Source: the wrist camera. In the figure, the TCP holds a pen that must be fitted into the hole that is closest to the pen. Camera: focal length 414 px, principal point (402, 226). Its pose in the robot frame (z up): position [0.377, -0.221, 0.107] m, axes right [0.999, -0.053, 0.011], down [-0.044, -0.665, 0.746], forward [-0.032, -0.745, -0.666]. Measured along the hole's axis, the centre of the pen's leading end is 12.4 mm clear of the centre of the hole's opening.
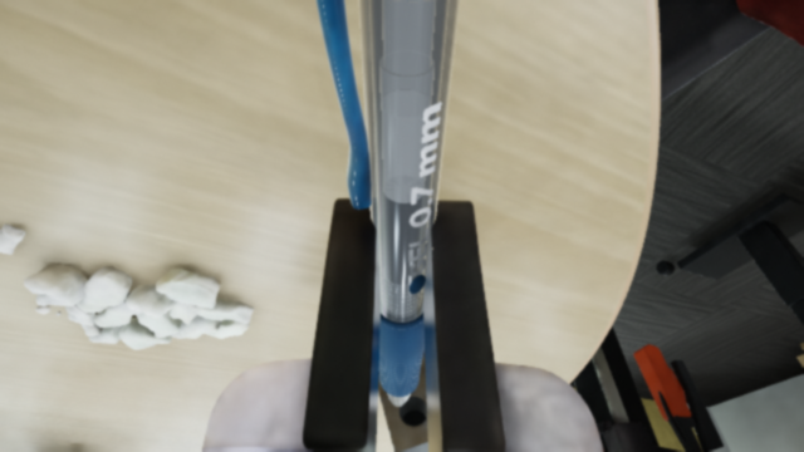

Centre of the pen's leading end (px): (398, 400)
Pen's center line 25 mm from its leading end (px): (398, 367)
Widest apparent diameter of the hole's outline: 30 px
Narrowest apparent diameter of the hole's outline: 29 px
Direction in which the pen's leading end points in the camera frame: [-0.01, 0.66, 0.75]
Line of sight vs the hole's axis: 17.7°
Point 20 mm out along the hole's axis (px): (411, 388)
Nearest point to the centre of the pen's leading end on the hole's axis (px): (412, 397)
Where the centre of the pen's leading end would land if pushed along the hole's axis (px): (400, 413)
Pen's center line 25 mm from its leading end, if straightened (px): (393, 366)

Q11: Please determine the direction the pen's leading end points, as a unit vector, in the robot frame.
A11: [-0.06, -1.00, 0.00]

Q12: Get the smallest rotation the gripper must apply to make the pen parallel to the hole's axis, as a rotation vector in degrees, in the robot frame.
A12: [0, 0, 3]

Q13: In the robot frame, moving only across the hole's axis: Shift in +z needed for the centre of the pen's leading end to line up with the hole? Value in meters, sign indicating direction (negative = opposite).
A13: -0.001

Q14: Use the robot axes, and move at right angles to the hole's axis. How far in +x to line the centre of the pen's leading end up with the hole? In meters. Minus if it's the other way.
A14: 0.004

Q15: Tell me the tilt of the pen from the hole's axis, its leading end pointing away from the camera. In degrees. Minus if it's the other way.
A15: 0.5

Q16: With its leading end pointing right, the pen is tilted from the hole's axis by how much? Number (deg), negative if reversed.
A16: -3.4

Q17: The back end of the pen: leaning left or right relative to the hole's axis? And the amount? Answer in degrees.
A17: 3.4° right

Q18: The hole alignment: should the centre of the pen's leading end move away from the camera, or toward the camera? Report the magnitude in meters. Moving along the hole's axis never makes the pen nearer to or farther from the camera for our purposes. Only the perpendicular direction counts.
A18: 0.000 m

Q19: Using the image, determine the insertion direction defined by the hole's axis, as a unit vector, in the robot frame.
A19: [0.00, -1.00, 0.00]
